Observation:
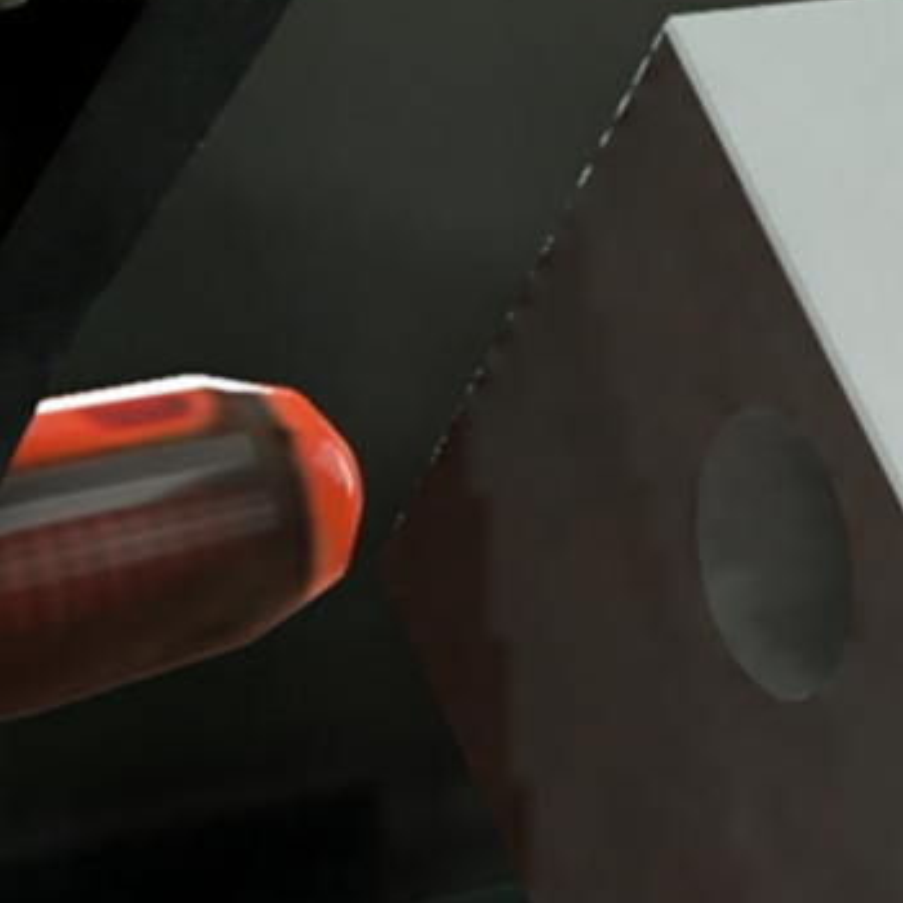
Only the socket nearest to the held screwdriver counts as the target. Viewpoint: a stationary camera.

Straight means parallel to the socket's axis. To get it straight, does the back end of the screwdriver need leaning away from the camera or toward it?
Toward the camera
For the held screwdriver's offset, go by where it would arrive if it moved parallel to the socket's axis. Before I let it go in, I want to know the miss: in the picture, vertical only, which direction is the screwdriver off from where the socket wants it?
Up
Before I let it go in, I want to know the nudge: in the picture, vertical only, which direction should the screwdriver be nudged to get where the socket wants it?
Down
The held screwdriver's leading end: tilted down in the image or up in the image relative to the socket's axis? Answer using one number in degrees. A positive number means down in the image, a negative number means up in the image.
-5.0
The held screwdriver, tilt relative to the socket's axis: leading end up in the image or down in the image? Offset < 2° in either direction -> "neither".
up
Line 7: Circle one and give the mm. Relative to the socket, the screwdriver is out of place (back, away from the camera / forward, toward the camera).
Forward, toward the camera, 3.0 mm
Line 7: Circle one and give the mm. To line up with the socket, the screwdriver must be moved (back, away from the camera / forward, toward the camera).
Back, away from the camera, 3.0 mm
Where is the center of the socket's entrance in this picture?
(773, 554)
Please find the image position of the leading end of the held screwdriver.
(341, 478)
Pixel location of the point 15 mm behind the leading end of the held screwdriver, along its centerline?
(134, 529)
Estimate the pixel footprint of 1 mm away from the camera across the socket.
7.5
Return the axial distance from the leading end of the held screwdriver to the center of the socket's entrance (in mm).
33.4 mm
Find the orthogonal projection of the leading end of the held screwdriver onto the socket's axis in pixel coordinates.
(343, 623)
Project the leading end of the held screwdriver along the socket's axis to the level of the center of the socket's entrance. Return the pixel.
(775, 414)
